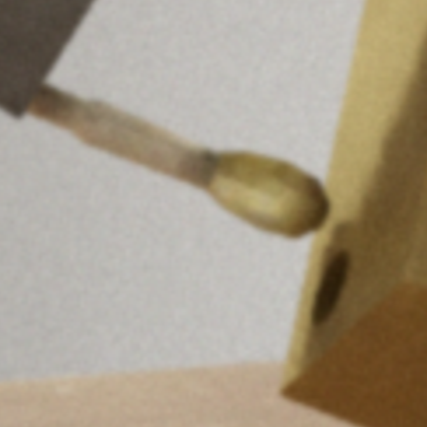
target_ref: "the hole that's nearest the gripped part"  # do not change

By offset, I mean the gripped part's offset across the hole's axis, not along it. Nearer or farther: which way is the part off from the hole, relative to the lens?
Farther
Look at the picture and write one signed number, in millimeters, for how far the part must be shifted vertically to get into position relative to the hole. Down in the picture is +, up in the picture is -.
+5 mm
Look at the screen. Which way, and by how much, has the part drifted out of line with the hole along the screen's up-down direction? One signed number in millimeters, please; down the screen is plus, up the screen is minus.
-5 mm
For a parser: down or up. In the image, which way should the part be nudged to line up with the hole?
down
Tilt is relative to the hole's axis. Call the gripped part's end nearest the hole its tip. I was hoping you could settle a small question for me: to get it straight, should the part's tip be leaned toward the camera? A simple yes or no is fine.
Yes
